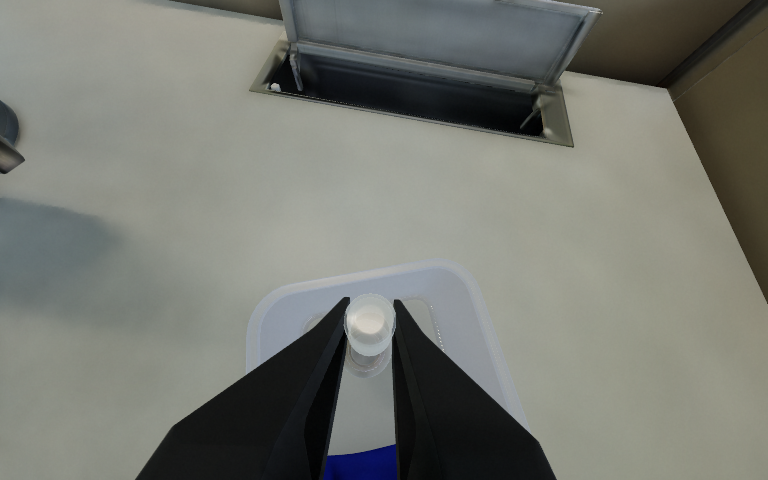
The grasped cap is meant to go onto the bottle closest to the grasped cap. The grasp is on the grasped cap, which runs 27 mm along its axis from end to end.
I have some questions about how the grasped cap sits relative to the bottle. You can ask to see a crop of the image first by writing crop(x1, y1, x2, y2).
crop(320, 270, 430, 380)
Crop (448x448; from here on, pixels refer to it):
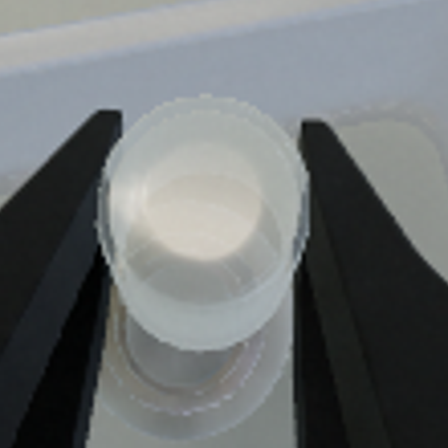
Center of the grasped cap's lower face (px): (203, 253)
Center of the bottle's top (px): (181, 324)
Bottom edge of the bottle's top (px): (179, 388)
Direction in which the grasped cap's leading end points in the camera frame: [-0.05, 0.54, 0.84]
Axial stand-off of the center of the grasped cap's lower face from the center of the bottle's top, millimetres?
Unclear when looking along the axis: probably 0 to 5 mm. A look from the side would help.
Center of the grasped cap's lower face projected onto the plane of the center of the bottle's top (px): (203, 254)
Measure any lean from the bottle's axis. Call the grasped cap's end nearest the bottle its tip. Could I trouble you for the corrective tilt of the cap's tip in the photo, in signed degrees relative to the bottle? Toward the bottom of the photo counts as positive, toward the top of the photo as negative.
-9°
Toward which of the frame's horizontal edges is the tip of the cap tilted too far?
Toward the bottom edge
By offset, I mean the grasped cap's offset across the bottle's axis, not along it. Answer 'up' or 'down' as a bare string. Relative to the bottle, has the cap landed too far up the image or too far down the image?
up
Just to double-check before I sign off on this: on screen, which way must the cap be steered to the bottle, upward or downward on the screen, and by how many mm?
Downward, 7.9 mm
